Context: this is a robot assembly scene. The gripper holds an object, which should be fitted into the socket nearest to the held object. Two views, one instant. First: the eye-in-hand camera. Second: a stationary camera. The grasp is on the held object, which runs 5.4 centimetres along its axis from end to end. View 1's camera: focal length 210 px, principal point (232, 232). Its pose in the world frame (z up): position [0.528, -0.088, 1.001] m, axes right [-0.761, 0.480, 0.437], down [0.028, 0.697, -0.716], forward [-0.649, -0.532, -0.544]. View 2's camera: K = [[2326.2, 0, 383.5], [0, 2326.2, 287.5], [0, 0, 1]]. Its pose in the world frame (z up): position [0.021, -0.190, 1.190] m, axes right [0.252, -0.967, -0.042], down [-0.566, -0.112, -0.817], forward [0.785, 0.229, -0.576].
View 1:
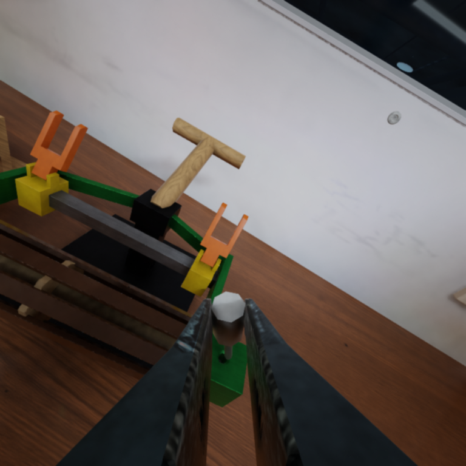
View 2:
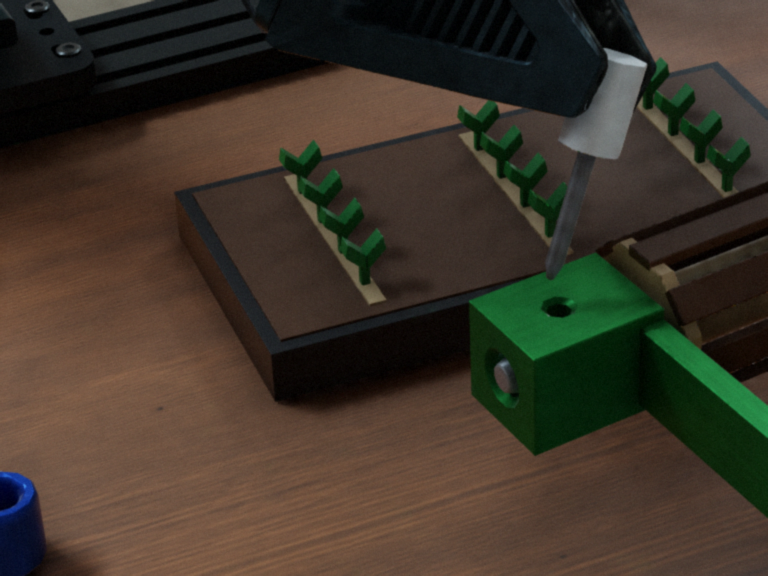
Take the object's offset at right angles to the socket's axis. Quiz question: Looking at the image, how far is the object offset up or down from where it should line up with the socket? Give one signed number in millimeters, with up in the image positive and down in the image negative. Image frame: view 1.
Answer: -2.1 mm

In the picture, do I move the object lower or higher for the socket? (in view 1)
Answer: Move it higher in the picture.

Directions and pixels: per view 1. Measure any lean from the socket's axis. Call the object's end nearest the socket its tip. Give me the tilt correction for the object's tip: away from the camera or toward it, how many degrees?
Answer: Toward the camera, 19°

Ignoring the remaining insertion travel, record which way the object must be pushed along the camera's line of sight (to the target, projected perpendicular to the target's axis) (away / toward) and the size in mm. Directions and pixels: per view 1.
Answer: Away, 1.9 mm

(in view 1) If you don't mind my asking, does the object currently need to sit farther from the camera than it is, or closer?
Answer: farther

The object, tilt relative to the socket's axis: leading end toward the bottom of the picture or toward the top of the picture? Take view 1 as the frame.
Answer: Down

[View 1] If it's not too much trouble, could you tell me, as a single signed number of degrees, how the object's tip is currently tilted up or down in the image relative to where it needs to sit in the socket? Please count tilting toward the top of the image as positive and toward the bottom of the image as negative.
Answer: -16°
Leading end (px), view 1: (228, 358)
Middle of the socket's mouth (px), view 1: (223, 357)
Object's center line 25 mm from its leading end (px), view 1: (228, 338)
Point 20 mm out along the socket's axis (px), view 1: (238, 343)
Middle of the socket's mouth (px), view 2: (559, 307)
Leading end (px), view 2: (549, 279)
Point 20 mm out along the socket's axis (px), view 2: (559, 235)
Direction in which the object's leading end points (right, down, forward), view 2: [-0.26, 0.93, 0.28]
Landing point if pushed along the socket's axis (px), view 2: (549, 302)
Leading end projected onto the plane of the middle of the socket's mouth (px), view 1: (223, 362)

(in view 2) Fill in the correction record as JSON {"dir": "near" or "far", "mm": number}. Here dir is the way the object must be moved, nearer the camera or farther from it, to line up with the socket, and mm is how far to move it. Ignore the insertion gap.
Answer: {"dir": "near", "mm": 1.8}

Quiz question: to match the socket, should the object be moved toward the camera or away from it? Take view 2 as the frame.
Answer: Toward it
